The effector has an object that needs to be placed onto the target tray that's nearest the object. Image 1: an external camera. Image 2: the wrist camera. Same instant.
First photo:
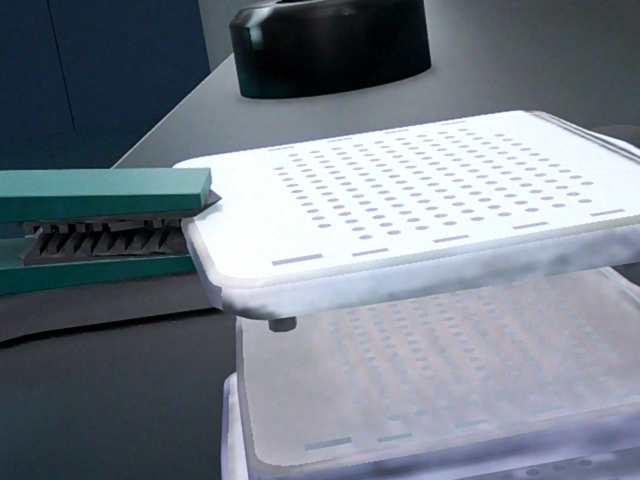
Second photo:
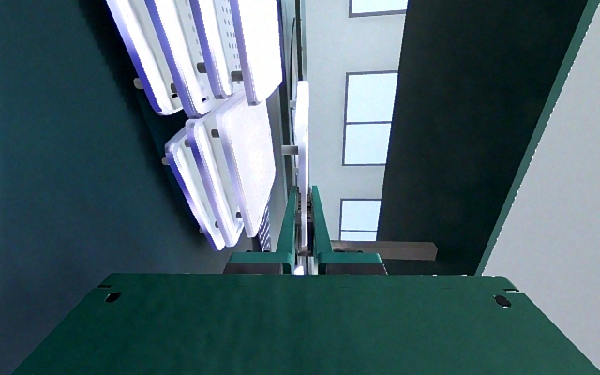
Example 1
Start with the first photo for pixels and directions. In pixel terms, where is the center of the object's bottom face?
(411, 244)
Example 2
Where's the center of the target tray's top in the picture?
(456, 340)
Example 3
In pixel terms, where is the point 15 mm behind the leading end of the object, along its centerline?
(406, 189)
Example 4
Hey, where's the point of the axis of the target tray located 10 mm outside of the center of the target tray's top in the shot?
(452, 306)
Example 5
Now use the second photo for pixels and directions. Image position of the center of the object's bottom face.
(289, 162)
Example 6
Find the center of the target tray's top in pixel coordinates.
(259, 155)
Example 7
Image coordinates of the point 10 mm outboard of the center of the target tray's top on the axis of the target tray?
(269, 155)
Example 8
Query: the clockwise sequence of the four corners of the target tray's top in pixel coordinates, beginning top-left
(223, 114), (264, 81), (276, 174), (254, 242)
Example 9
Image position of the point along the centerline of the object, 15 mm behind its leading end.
(304, 162)
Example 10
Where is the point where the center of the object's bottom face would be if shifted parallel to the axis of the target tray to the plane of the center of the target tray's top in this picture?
(258, 163)
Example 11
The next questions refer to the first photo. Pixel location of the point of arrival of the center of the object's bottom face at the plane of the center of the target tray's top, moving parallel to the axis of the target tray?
(425, 350)
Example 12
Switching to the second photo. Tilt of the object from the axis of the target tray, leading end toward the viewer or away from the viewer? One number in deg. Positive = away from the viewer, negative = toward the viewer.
-3.4
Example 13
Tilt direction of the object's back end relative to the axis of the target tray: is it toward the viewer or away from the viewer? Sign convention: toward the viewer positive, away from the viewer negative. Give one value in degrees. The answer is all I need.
-3.4
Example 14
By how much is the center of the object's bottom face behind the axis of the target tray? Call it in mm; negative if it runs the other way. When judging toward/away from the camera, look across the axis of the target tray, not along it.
-6.8
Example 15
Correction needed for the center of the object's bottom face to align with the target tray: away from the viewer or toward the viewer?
away
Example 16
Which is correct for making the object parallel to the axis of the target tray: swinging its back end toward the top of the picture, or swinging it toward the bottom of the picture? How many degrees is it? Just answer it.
up, 1.0 deg
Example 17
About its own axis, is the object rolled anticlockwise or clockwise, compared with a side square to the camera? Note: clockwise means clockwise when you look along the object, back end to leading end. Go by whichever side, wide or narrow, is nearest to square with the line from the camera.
anticlockwise
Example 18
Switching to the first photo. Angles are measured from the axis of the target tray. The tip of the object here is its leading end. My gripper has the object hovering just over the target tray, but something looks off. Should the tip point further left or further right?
Further right.
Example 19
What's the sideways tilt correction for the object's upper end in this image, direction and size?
Left, 2.9°
